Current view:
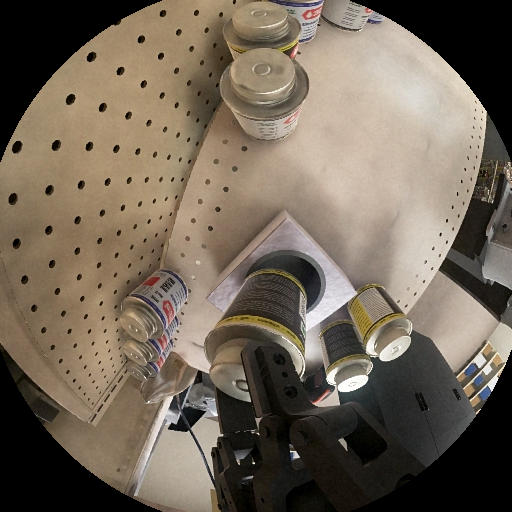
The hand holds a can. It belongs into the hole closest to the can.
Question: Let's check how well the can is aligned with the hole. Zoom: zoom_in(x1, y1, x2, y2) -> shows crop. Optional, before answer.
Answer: zoom_in(140, 190, 380, 430)
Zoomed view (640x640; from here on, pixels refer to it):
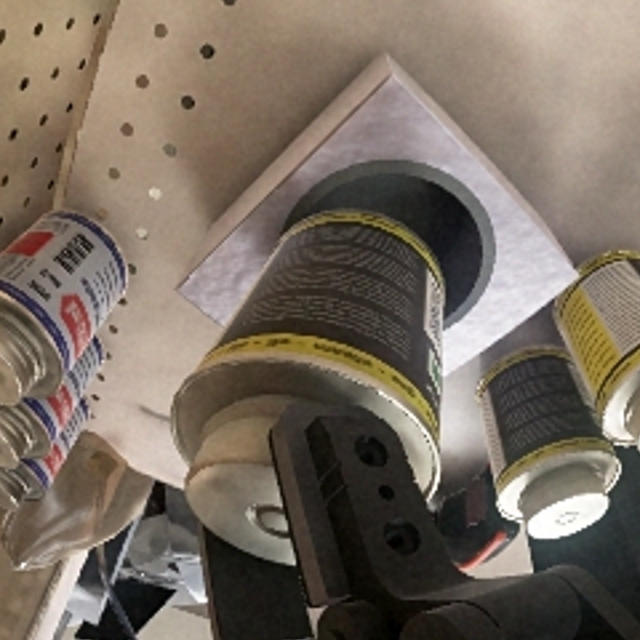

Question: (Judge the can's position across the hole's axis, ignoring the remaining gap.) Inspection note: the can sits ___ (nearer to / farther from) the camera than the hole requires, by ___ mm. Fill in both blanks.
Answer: Farther from, 6.0 mm

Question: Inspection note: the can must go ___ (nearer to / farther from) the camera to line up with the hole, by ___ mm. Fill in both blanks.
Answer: Nearer to, 6.0 mm

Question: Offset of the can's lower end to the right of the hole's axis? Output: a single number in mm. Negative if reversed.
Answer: -12.7

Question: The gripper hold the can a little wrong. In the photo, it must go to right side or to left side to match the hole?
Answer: Right side

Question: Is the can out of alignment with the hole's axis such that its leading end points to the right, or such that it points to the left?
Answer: right

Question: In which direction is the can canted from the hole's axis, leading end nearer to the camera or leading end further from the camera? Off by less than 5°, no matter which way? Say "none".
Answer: none

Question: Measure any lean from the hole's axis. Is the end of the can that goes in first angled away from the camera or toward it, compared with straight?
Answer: away

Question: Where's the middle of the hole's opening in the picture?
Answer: (387, 263)

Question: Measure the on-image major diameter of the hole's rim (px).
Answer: 191

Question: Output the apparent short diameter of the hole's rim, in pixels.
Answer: 163

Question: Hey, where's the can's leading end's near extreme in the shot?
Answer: (351, 207)

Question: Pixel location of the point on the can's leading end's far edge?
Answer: (354, 362)

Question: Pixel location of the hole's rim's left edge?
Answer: (291, 265)

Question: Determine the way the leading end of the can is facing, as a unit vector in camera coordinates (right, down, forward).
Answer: [0.23, -0.31, 0.92]

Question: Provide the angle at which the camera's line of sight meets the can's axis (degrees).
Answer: 33

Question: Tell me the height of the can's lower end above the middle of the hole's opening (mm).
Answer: 9.4

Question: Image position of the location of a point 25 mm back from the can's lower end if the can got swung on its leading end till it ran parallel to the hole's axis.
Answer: (351, 336)

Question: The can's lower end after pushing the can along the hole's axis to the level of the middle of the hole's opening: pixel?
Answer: (354, 277)
